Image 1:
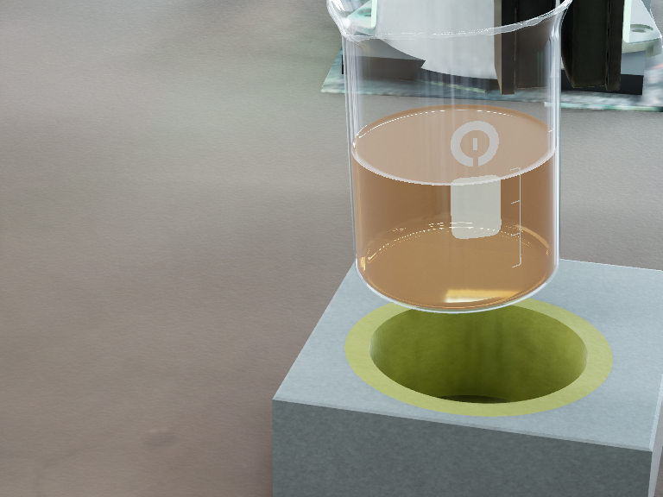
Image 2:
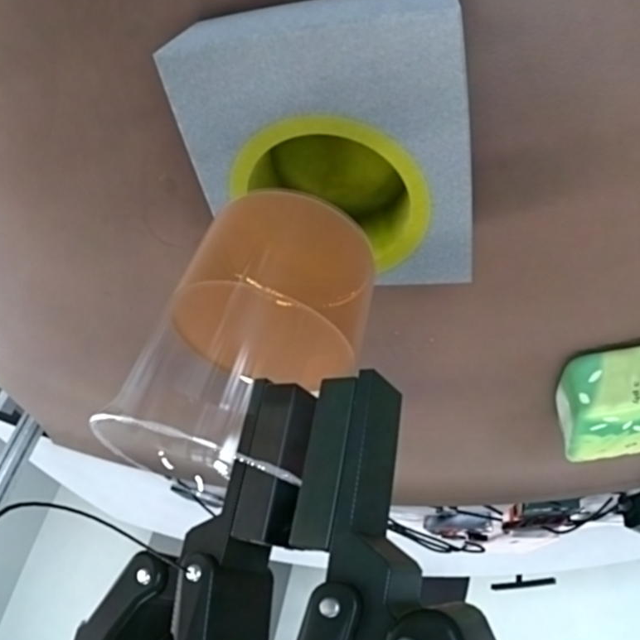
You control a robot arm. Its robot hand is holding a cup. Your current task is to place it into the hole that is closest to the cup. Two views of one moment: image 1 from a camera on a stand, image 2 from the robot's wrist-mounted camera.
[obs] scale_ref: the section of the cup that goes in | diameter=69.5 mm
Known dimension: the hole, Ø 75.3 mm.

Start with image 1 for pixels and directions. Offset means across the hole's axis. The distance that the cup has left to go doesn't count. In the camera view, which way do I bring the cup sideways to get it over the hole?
To the right
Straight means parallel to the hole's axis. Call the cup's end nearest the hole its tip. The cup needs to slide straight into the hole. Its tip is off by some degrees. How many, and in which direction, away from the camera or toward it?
2 degrees, away from the camera.
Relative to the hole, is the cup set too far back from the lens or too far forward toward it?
Too far back from the lens, 2.3 mm.
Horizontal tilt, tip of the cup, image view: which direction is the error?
Right
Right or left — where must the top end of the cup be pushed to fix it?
It must be pushed to the right.
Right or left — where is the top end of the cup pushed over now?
It is pushed over to the left.
